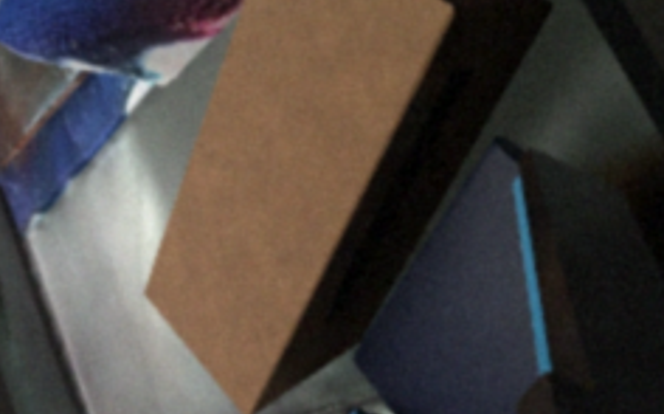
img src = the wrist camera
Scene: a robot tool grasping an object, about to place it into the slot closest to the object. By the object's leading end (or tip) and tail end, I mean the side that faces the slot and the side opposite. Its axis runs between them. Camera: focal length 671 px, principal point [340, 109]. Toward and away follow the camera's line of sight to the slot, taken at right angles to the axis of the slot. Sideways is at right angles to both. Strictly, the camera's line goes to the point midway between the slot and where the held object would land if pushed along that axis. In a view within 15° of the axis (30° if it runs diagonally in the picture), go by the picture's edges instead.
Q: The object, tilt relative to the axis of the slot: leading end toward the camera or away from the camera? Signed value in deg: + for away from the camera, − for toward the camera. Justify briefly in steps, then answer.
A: If it were straight, the object would be seen about 76° from end-on
It's seen about 71° from end-on
Its tail end leans 76 - 71 = 5° toward the camera, so its leading end points away from the camera
Answer: 5

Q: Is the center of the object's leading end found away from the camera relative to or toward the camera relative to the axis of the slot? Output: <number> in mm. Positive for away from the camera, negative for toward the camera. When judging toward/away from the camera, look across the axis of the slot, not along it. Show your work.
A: Leading end at [417, 258], slot at [387, 211]
Gap along the axis ≈ 8.7 mm
Pushed straight in, it lands at [386, 231]
Its miss has a component of 11.4 px away from the camera
Scale that way ≈ 1.53 px/mm
Offset = 11.4 / 1.53 = 7.5 mm
Answer: 7.5

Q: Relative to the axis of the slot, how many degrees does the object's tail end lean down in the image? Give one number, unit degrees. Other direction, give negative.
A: 6
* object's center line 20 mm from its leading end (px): [486, 336]
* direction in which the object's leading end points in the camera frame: [-0.59, -0.61, 0.53]
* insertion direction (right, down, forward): [-0.69, -0.56, 0.45]
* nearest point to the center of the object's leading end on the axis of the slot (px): [420, 240]
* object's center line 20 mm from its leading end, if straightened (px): [495, 328]
